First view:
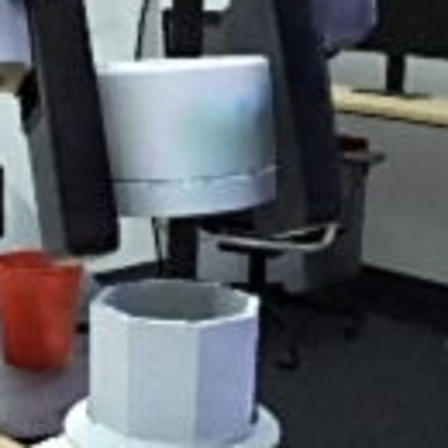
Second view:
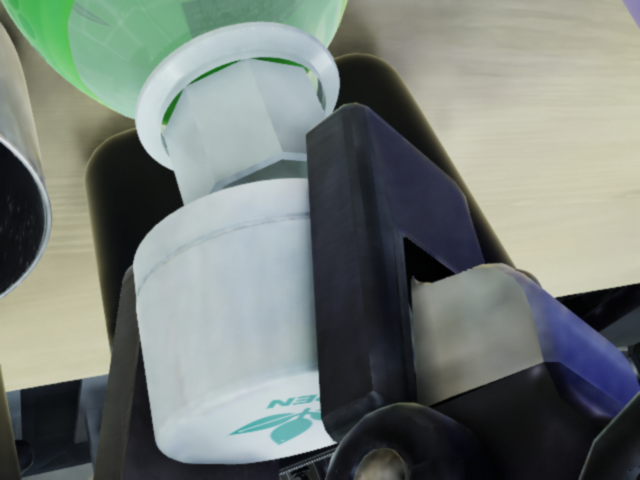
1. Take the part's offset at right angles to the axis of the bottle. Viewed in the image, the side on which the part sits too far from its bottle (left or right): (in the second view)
Left

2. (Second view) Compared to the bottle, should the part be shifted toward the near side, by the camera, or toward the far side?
Toward the far side, 11.6 mm.

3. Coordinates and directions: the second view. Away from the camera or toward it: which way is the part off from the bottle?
toward

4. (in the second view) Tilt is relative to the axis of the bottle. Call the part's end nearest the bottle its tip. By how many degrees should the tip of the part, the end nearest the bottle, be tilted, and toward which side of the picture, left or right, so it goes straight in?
5° to the left

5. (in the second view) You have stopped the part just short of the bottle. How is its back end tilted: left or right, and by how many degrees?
Left, 5°
